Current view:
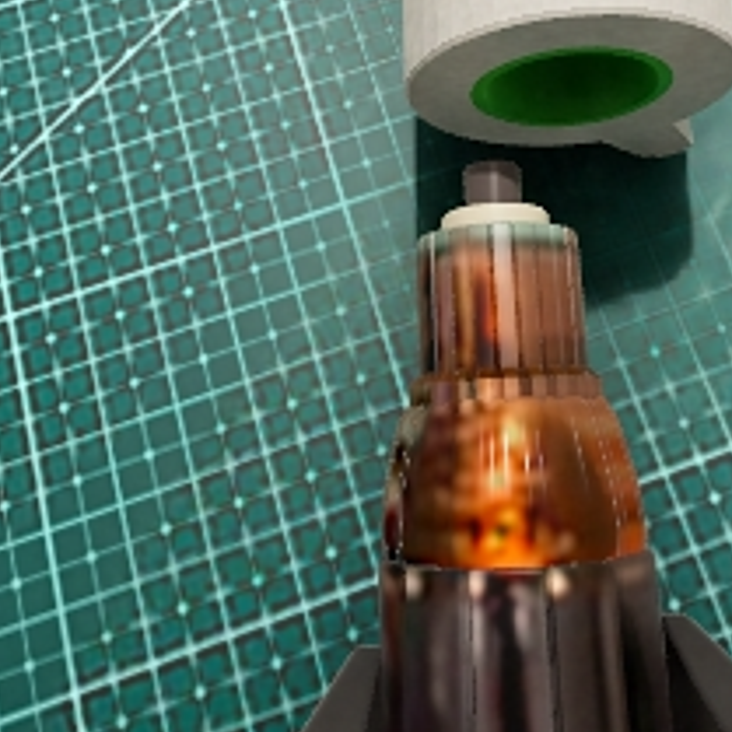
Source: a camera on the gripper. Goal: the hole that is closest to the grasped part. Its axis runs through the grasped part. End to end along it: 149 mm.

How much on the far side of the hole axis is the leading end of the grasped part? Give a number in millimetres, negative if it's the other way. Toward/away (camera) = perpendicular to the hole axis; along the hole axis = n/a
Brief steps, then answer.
Leading end at [491, 167], hole at [571, 91]
Gap along the axis ≈ 7.2 mm
Pushed straight in, it lands at [488, 112]
Its miss has a component of 15.1 px further from the camera
Scale that way ≈ 3.07 px/mm
Offset = 15.1 / 3.07 = 4.9 mm
So: 4.9

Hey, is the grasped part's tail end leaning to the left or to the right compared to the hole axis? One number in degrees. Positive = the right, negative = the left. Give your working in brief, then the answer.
Leading end at [491, 167]
50 mm back along its center line: [518, 619]
If it were straight, that would be at [516, 622]
The difference has a component of 1.5 px to the right
At about 9.51 px/mm, that's 1.5 / 9.51 = 0.2 mm
Its tail end leans asin(0.2 / 50) = 0° that way
So: 0

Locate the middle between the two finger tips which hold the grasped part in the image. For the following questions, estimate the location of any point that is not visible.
[520, 677]

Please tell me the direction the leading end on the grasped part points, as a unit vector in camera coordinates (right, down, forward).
[-0.05, -0.96, 0.29]
